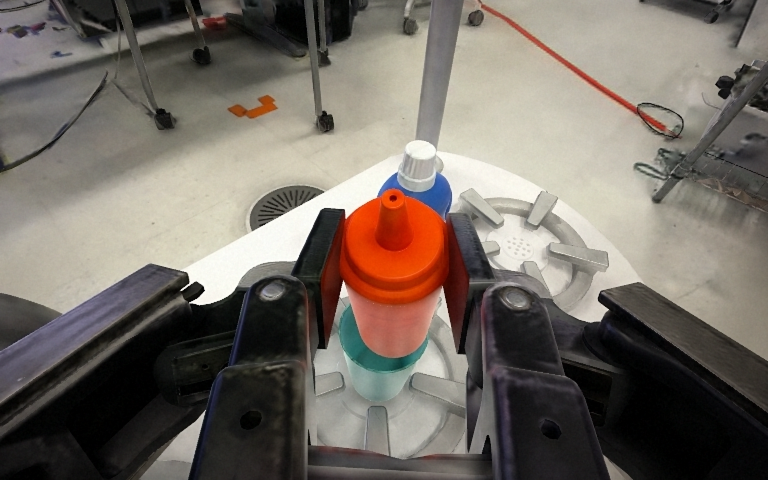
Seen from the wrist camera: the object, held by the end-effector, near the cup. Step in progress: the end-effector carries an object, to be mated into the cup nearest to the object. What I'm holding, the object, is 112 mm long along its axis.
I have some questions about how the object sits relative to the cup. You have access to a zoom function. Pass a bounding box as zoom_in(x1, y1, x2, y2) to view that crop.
zoom_in(180, 50, 610, 480)
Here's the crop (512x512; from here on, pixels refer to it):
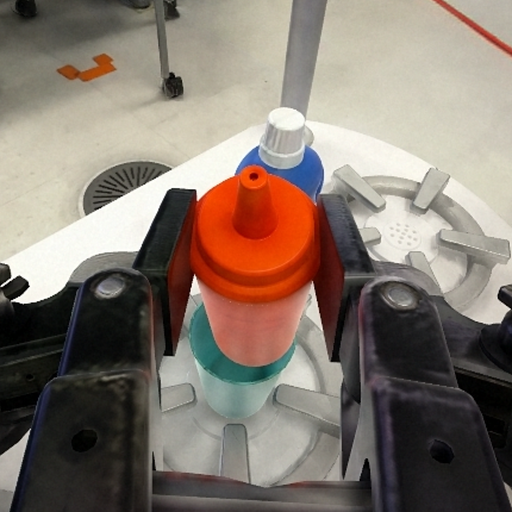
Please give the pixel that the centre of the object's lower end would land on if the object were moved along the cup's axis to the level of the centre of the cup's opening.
(251, 340)
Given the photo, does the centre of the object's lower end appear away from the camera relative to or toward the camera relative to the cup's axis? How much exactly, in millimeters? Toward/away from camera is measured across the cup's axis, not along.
toward, 3.9 mm
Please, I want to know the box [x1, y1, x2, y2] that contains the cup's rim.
[191, 287, 294, 381]
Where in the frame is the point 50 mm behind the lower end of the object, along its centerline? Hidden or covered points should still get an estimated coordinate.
(254, 283)
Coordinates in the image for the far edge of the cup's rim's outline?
(249, 287)
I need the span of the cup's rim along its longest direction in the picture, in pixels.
103 px
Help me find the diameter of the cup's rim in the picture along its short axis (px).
94 px
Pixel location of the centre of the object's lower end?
(253, 324)
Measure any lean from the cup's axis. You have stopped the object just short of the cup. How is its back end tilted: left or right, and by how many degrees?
Left, 2.5°
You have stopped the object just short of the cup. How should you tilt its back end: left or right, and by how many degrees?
Right, 2.5°
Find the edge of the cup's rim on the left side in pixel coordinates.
(192, 323)
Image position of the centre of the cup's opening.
(243, 331)
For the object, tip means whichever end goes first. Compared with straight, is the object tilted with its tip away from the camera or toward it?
It's tilted with its tip away from the camera.
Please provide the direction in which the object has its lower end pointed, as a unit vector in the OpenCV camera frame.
[0.02, 0.46, 0.89]
